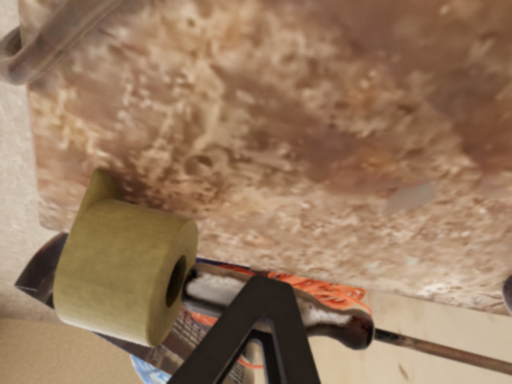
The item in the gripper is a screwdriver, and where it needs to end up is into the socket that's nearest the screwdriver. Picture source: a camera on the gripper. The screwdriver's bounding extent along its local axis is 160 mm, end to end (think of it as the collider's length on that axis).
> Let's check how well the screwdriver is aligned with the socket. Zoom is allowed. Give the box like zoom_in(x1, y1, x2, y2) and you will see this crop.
zoom_in(120, 134, 370, 384)
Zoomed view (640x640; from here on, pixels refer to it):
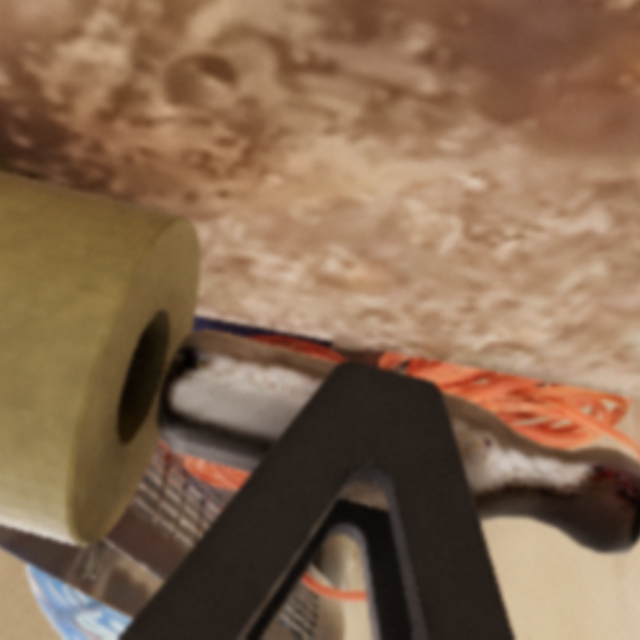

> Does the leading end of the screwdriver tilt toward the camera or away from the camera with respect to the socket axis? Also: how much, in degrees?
Toward, 1°
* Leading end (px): [166, 381]
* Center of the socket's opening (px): [145, 375]
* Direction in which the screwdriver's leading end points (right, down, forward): [-0.97, -0.23, 0.08]
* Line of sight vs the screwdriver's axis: 78°
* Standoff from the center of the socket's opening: 2.8 mm
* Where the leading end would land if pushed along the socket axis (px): [147, 376]
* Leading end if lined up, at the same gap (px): [163, 380]
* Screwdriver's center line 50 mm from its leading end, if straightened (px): [507, 471]
